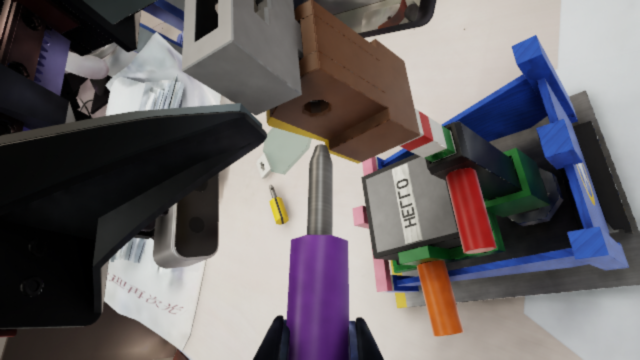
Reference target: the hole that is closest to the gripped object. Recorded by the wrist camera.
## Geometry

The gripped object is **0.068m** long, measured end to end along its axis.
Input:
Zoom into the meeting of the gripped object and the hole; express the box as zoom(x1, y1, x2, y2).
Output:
zoom(230, 60, 420, 250)
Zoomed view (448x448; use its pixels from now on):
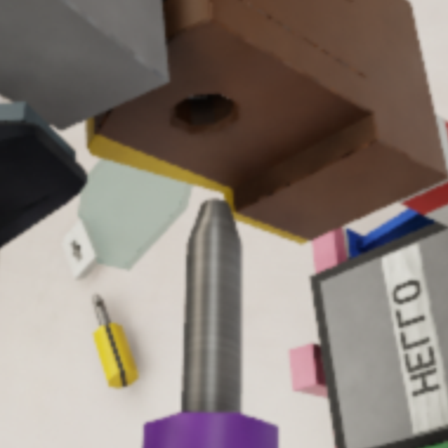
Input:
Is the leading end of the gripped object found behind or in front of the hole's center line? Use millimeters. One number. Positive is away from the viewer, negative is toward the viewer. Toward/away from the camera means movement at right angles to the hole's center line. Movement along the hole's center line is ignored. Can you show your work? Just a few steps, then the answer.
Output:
Leading end at (215, 204), hole at (204, 113)
Gap along the axis ≈ 11.1 mm
Pushed straight in, it lands at (207, 130)
Its miss has a component of 16.5 px away from the viewer
Scale that way ≈ 4.08 px/mm
Offset = 16.5 / 4.08 = 4.0 mm
Final answer: 4.0
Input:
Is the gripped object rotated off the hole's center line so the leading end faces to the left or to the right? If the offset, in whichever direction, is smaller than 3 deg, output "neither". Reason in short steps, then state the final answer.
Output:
Leading end at (215, 204)
30 mm back along its center line: (211, 431)
If it were straight, that would be at (240, 434)
The difference has a component of 28.6 px to the left
At about 8.67 px/mm, that's 28.6 / 8.67 = 3.3 mm
Its tail end leans asin(3.3 / 30) = 6° that way, so its leading end points to the right
Final answer: right
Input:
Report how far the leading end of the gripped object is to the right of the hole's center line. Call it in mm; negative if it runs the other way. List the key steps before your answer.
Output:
Leading end at (215, 204), hole at (204, 113)
Gap along the axis ≈ 11.1 mm
Pushed straight in, it lands at (207, 130)
Its miss has a component of 1.3 px to the right
Scale that way ≈ 7.61 px/mm
Offset = 1.3 / 7.61 = 0.2 mm
Final answer: 0.2
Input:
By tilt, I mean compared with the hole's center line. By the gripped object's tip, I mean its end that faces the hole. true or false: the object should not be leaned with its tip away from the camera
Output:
true
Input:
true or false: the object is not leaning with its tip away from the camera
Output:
false
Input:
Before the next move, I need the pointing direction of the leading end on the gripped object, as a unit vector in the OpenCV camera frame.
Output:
[0.02, -0.90, 0.44]
